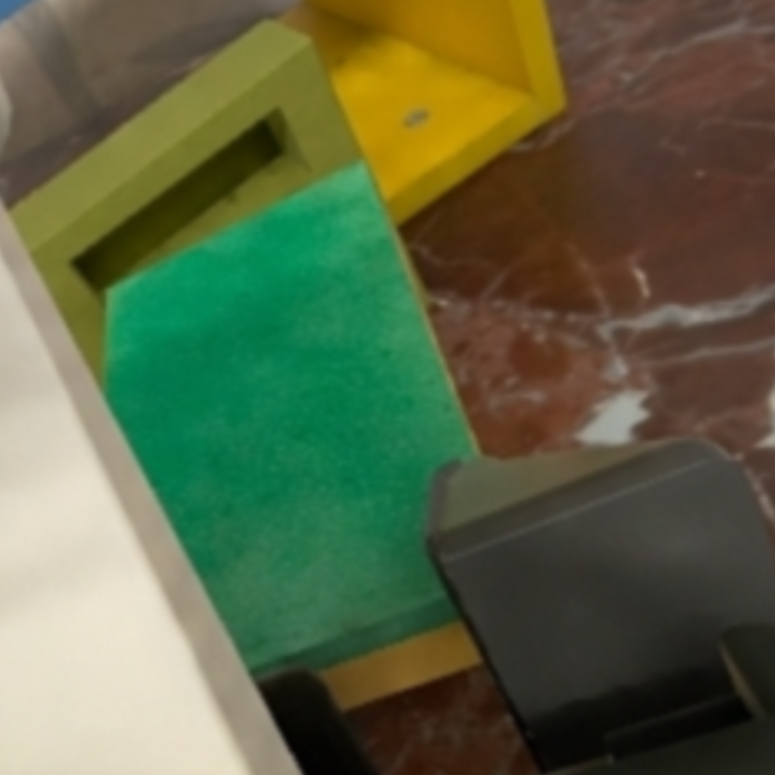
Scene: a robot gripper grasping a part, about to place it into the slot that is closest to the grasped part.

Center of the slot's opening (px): (194, 216)
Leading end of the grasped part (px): (250, 258)
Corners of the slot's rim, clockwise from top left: (66, 263), (278, 104), (313, 173), (115, 322)
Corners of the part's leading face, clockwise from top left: (107, 288), (362, 157), (395, 229), (153, 346)
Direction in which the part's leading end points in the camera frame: [-0.11, -0.71, 0.70]
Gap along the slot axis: 33 mm
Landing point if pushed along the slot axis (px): (202, 212)
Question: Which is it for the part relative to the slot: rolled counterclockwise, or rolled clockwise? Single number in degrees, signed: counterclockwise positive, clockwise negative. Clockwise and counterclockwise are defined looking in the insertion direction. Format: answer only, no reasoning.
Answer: 0
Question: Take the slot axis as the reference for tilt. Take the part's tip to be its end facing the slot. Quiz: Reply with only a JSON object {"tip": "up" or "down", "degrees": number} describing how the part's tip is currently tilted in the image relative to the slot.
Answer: {"tip": "up", "degrees": 9}
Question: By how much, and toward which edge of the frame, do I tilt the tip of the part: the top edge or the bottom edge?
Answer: 9° toward the bottom edge
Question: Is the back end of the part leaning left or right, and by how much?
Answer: Left, 17°
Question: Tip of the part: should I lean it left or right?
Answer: Left.
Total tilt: 20 degrees
